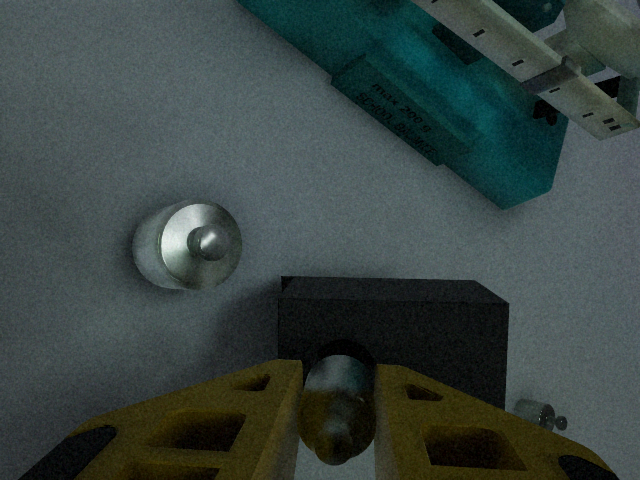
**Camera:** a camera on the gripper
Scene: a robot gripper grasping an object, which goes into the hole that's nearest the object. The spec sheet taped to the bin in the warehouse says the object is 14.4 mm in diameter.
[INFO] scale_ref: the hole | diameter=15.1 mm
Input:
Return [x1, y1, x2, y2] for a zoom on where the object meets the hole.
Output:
[220, 270, 420, 470]
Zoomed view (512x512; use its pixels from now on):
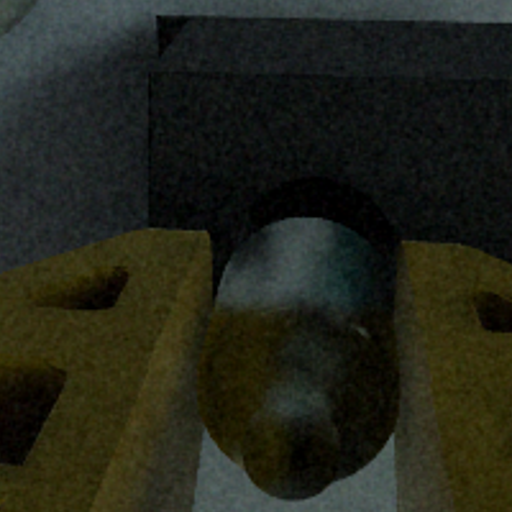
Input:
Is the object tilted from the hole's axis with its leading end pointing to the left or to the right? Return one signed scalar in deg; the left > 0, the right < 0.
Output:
-0.7
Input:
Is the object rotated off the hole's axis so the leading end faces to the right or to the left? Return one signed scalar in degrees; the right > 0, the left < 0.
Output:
0.7
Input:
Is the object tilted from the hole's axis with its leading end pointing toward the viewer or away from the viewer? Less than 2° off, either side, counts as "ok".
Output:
toward
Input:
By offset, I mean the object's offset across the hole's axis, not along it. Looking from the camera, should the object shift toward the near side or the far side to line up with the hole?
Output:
Far side
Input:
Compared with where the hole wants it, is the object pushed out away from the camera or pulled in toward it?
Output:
Pulled in
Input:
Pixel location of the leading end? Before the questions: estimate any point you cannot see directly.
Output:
(308, 298)
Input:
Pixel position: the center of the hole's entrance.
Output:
(316, 254)
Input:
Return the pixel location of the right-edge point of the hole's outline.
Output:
(395, 262)
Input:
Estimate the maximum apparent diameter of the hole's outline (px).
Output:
160 px
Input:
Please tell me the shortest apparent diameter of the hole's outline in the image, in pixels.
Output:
153 px
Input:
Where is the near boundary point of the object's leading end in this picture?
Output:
(315, 214)
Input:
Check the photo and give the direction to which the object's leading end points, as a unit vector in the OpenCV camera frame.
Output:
[0.09, -0.16, 0.98]
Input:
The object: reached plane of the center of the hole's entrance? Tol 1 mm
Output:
no
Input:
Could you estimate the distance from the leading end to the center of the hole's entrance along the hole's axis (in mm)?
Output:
17.6 mm
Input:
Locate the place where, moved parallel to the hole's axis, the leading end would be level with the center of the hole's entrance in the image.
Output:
(314, 228)
